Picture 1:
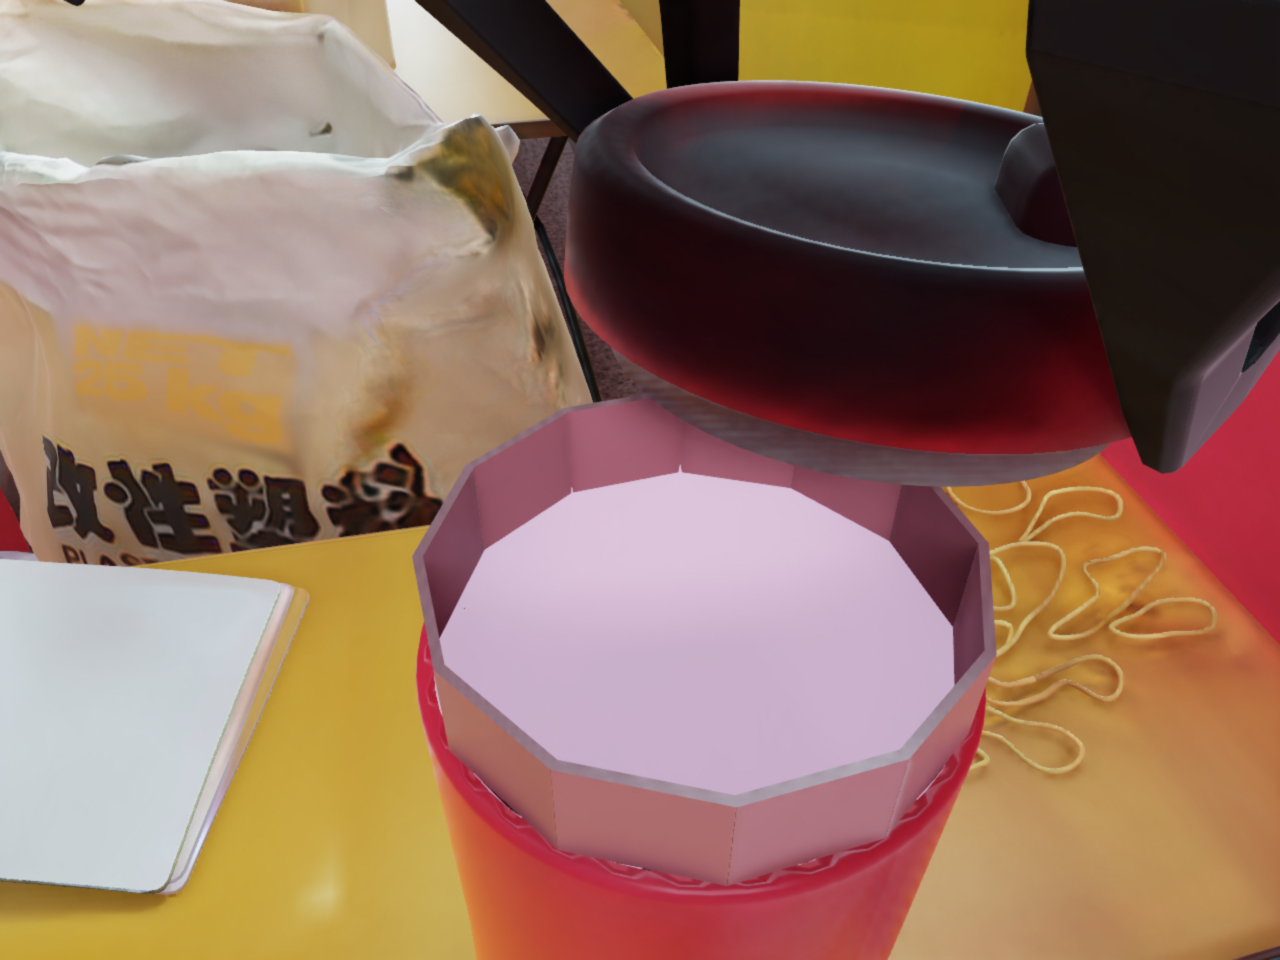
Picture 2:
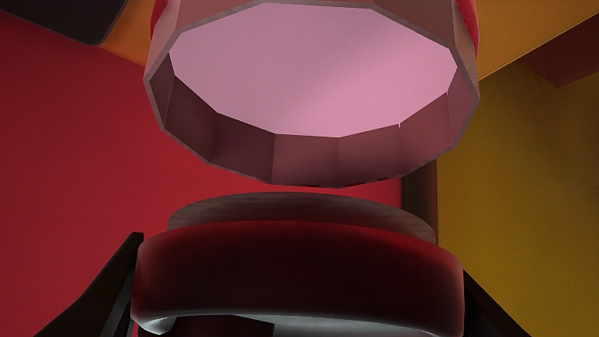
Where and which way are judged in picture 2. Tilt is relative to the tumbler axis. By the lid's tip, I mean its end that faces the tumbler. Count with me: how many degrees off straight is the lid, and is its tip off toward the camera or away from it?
7 degrees, toward the camera.
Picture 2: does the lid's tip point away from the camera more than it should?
no
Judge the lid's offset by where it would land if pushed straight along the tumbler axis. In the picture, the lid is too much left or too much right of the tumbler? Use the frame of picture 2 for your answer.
Too much left
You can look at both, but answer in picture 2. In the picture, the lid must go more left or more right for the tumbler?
More right
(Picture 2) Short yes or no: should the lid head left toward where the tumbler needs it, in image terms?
No
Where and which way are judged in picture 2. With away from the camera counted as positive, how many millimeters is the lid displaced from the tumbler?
33.3 mm
